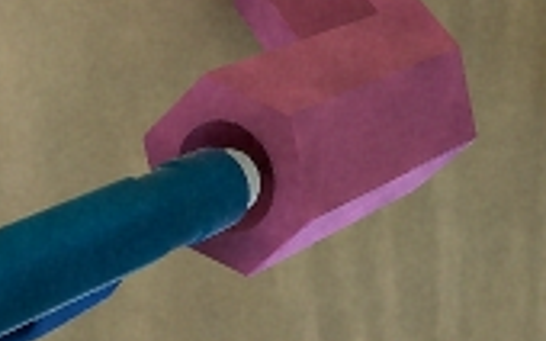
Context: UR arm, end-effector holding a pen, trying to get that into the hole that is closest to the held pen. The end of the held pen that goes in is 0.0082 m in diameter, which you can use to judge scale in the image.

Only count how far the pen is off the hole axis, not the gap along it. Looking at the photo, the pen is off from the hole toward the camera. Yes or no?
Yes
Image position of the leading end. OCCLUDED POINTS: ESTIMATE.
(235, 178)
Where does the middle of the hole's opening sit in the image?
(224, 177)
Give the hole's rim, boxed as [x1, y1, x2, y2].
[176, 120, 274, 233]
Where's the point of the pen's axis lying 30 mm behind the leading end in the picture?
(49, 259)
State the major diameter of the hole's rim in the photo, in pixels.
116 px
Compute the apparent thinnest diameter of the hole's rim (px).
94 px
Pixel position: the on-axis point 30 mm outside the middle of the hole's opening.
(41, 256)
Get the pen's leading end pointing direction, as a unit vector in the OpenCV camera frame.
[0.59, -0.27, 0.76]
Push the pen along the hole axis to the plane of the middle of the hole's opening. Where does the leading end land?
(246, 173)
